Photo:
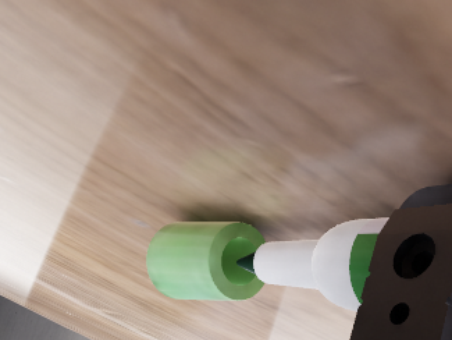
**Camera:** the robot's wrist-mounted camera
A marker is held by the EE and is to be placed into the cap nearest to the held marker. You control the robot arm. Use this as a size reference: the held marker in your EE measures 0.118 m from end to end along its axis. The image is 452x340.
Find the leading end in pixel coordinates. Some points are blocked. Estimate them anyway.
(242, 262)

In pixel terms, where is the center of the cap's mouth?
(240, 261)

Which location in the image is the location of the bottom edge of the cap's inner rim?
(240, 285)

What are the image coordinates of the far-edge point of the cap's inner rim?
(259, 261)

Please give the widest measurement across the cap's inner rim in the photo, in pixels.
48 px

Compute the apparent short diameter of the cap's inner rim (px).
38 px

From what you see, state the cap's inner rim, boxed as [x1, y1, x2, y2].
[221, 237, 259, 285]

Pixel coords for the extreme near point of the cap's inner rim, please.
(221, 261)

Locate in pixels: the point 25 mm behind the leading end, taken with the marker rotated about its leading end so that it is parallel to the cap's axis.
(328, 262)

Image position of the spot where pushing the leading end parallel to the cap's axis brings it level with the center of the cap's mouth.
(238, 262)

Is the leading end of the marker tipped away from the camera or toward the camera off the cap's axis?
Toward

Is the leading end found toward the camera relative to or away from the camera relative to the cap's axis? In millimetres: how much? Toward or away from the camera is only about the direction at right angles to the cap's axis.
Toward, 0.4 mm

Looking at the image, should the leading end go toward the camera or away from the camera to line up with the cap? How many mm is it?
Away, 0.4 mm

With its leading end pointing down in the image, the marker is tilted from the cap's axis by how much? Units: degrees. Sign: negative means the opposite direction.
-0.8

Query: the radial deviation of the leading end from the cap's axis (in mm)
0.5 mm
